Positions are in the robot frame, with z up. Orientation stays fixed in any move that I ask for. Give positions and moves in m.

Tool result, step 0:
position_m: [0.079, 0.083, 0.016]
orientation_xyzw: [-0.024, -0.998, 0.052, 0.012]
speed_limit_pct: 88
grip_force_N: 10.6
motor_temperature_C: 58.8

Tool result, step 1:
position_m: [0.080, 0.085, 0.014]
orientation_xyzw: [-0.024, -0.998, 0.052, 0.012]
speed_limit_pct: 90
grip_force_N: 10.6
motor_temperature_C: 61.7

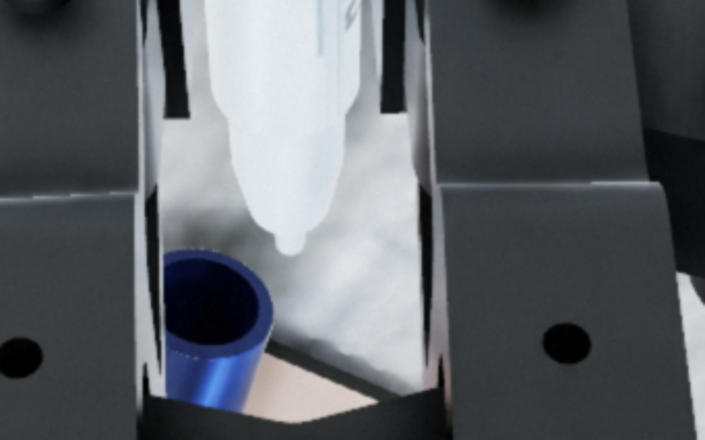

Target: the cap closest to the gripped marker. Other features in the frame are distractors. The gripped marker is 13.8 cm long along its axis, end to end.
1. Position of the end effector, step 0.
[0.079, 0.083, 0.016]

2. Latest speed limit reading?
90%
